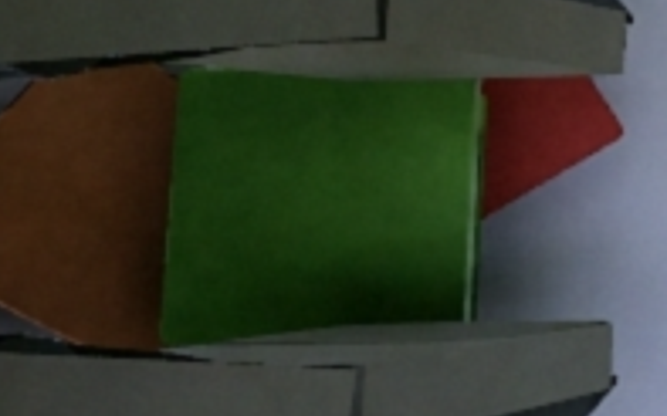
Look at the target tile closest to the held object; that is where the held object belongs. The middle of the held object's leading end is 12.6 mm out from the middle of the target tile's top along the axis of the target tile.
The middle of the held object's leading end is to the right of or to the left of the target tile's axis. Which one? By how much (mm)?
left, 0.8 mm
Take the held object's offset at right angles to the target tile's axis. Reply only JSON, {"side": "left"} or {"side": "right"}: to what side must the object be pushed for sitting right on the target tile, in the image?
{"side": "right"}
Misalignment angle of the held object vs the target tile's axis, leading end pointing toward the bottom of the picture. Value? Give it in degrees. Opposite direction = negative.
-1.1
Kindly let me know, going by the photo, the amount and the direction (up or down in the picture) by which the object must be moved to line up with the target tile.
Down, 1.0 mm
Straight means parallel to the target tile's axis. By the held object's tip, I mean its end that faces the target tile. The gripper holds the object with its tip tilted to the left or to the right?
The tip is tilted to the right.
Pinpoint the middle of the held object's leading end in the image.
(331, 202)
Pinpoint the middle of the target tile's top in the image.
(343, 214)
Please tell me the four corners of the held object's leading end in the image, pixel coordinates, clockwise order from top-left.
(190, 71), (482, 70), (469, 332), (170, 343)
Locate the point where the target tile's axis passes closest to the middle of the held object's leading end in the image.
(340, 213)
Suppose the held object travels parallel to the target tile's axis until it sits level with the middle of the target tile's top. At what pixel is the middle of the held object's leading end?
(335, 204)
